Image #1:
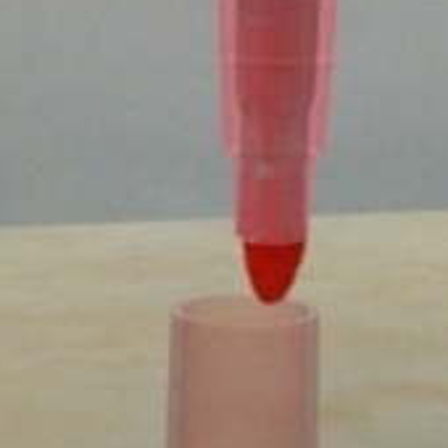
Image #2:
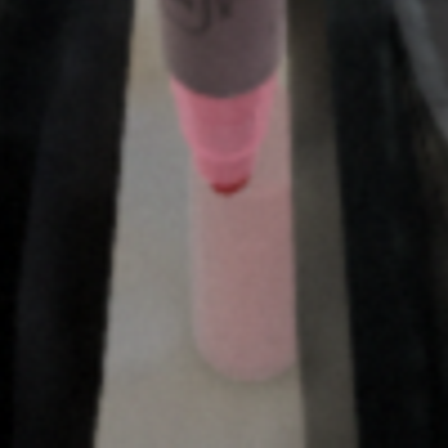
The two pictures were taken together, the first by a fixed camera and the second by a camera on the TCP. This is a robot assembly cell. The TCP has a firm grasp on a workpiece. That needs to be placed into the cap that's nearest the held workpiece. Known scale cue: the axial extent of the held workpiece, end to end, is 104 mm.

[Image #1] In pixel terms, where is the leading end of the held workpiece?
(270, 305)
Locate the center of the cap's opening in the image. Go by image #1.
(245, 309)
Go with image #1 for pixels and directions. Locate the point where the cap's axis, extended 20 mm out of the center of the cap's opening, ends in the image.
(250, 72)
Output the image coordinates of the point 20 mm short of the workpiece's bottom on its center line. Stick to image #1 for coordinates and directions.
(276, 59)
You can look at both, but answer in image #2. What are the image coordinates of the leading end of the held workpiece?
(225, 185)
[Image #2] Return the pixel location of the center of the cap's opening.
(252, 136)
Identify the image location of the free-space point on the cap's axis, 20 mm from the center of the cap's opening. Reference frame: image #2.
(253, 27)
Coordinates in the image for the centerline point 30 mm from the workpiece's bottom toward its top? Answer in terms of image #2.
(222, 17)
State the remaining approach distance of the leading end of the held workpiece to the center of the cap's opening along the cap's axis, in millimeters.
1.7 mm
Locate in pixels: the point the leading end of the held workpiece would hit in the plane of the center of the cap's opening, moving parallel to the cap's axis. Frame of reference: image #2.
(225, 193)
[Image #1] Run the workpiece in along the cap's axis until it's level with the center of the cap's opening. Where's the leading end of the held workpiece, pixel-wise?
(269, 326)
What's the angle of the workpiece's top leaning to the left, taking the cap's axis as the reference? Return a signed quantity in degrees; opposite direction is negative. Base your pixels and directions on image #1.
0
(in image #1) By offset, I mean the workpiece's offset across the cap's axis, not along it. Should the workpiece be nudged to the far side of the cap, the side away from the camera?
Yes
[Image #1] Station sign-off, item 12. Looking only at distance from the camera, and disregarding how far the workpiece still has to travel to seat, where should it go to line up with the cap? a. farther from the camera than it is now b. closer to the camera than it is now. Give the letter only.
a
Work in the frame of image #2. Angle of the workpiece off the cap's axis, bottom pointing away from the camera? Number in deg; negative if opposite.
+1
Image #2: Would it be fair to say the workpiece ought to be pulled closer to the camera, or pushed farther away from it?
pushed
